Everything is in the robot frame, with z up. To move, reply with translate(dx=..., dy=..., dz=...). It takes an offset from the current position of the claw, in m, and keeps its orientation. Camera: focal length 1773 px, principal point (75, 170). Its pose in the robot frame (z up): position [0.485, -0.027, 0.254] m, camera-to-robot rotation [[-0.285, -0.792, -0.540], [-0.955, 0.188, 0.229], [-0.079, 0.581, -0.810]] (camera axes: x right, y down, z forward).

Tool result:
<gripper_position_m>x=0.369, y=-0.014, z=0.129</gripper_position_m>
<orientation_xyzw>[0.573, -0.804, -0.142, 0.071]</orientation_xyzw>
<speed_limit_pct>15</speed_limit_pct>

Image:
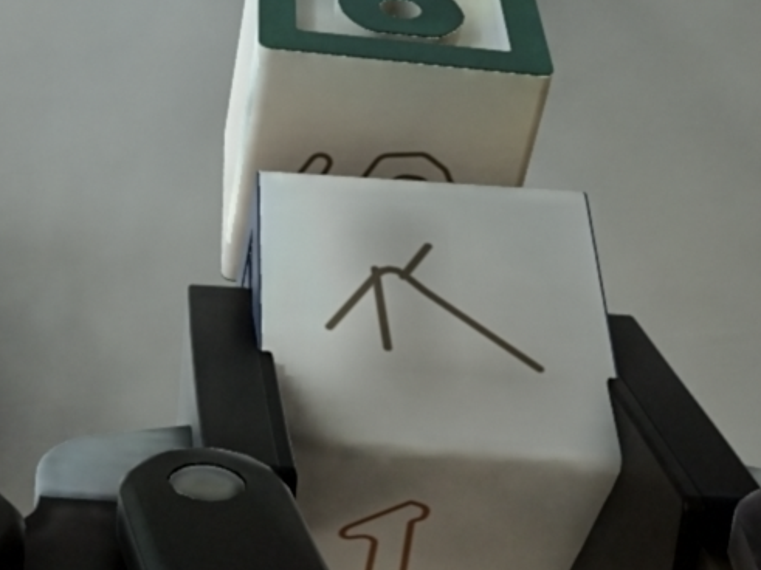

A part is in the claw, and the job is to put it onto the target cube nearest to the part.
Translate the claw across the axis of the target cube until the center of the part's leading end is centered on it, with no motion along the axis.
translate(dx=0.002, dy=0.000, dz=0.000)
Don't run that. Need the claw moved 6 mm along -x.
translate(dx=-0.006, dy=0.000, dz=0.000)
